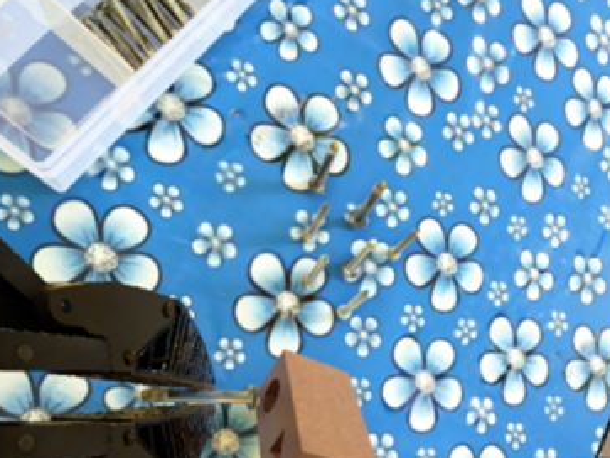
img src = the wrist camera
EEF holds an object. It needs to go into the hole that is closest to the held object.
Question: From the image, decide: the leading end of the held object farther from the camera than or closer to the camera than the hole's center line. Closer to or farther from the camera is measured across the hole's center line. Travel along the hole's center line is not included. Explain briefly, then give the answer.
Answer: Leading end at (257, 397), hole at (271, 395)
Gap along the axis ≈ 3.0 mm
Pushed straight in, it lands at (263, 399)
Its miss has a component of 6.2 px farther from the camera
Scale that way ≈ 0.77 px/mm
Offset = 6.2 / 0.77 = 8.1 mm
Answer: Farther

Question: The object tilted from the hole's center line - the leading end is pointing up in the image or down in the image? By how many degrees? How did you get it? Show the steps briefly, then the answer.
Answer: Leading end at (257, 397)
30 mm back along its center line: (188, 396)
If it were straight, that would be at (190, 376)
The difference has a component of 19.1 px down in the image
At about 2.4 px/mm, that's 19.1 / 2.4 = 8.0 mm
Its back end leans asin(8.0 / 30) = 15° that way, so its leading end points up in the image
Answer: Up, 15 degrees

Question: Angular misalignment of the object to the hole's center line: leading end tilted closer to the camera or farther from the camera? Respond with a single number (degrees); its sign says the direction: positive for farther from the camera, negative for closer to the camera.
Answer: 3
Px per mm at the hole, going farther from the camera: 0.8
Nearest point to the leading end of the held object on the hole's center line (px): (264, 393)
